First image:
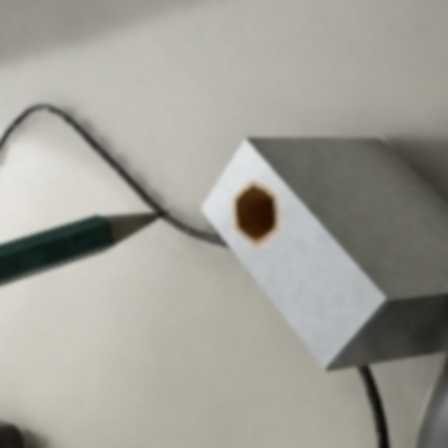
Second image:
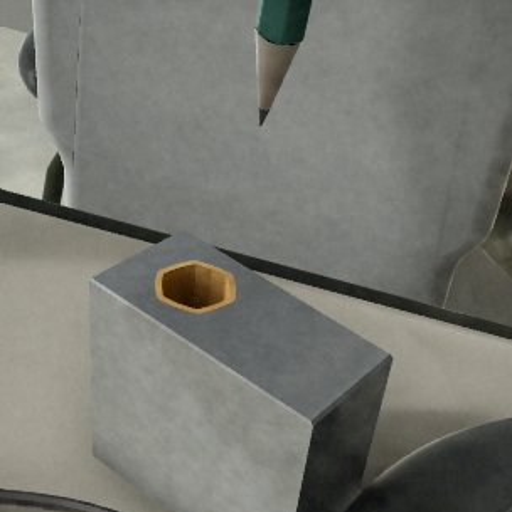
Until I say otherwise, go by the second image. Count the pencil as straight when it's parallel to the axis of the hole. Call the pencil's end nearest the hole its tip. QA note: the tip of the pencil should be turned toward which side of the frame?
Right
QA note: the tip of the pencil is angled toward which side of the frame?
Left
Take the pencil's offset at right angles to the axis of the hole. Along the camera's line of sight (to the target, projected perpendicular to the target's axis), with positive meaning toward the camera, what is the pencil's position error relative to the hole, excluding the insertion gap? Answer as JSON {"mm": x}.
{"mm": -2.2}
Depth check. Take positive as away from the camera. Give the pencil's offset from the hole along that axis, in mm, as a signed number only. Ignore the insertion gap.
+2.2
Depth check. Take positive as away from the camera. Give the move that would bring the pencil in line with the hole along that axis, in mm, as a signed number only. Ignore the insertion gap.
-2.2
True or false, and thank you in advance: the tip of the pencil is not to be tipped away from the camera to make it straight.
True
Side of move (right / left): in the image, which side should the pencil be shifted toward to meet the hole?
Left
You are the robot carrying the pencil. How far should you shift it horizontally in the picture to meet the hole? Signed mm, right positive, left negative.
-8.1 mm
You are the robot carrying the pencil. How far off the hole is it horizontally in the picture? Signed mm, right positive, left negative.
+8.1 mm
